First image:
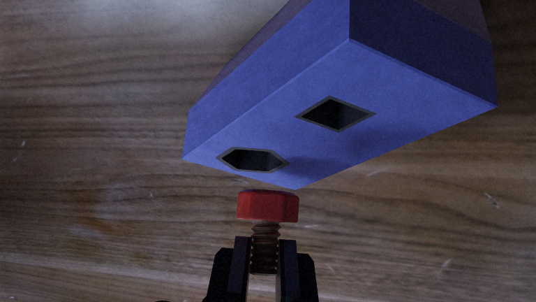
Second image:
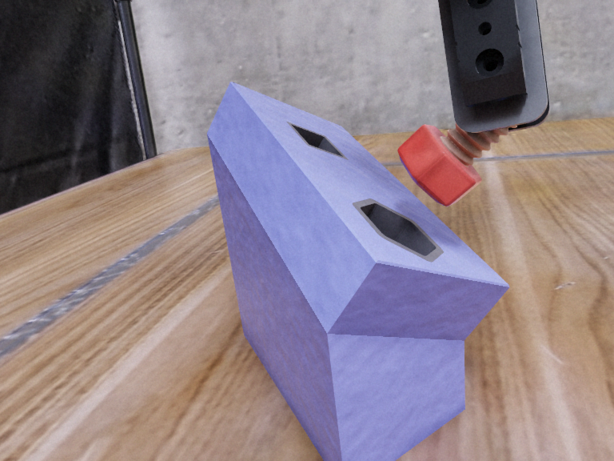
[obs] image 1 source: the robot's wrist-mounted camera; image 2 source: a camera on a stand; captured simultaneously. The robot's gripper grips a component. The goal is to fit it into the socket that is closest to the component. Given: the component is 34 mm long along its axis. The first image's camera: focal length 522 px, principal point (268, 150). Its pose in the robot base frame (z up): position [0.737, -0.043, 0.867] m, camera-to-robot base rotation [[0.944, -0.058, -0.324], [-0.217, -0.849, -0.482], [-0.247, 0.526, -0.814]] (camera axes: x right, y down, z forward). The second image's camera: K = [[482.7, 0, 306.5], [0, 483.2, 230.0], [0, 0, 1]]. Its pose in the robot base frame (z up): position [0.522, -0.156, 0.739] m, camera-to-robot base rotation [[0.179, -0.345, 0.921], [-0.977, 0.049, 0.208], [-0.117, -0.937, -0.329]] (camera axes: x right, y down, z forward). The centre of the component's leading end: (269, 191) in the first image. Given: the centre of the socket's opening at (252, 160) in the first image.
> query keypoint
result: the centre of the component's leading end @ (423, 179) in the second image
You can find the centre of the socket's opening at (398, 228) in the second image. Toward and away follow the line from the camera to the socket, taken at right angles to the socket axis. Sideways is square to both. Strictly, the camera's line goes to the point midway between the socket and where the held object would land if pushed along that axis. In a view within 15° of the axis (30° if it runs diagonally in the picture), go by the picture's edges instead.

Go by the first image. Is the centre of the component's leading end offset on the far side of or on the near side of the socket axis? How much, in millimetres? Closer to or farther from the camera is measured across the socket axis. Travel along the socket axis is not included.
near side, 3.7 mm
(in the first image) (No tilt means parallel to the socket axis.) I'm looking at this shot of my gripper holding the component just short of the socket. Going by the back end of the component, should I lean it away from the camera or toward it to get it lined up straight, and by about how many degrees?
Toward the camera, 14°
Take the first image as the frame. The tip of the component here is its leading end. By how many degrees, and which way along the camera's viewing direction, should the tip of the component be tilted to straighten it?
14° away from the camera
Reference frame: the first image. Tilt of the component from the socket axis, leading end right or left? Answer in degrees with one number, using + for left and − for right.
0
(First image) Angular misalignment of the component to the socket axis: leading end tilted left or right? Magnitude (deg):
0 deg
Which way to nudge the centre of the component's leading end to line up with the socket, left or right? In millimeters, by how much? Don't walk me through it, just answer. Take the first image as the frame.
left, 8.0 mm
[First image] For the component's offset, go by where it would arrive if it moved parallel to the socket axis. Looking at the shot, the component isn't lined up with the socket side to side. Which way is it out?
Right
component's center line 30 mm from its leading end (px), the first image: (263, 265)
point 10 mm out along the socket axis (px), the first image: (250, 182)
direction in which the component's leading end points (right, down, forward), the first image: [0.08, -0.99, 0.14]
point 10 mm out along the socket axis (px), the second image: (417, 200)
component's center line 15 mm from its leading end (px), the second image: (462, 145)
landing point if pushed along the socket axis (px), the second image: (397, 217)
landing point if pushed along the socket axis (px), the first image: (271, 159)
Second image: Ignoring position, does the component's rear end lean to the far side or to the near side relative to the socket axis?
near side
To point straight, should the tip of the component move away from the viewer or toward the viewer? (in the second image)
toward
